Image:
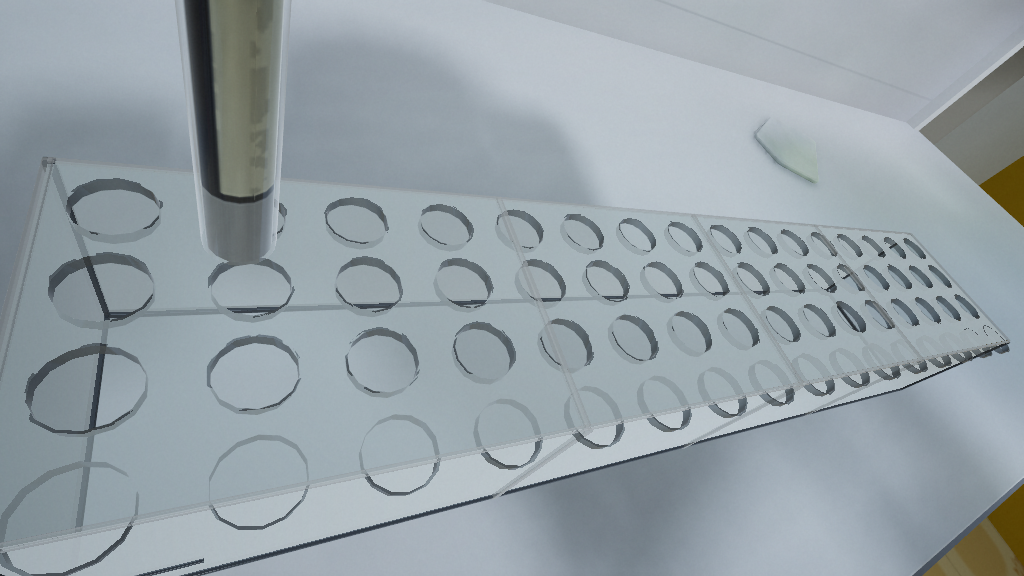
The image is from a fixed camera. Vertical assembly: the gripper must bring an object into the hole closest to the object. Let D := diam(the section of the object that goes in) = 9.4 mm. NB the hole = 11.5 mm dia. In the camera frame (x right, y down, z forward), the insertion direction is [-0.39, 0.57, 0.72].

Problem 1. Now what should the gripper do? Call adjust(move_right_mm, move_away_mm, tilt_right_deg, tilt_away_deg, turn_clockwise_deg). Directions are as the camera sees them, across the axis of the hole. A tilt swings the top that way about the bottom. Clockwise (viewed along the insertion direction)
adjust(1.6, -0.6, 0, -1, 0)
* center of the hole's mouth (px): (252, 285)
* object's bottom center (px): (240, 240)
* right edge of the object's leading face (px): (276, 241)
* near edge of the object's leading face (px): (240, 266)
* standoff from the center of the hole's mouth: 10.6 mm
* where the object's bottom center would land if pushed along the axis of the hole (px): (241, 282)
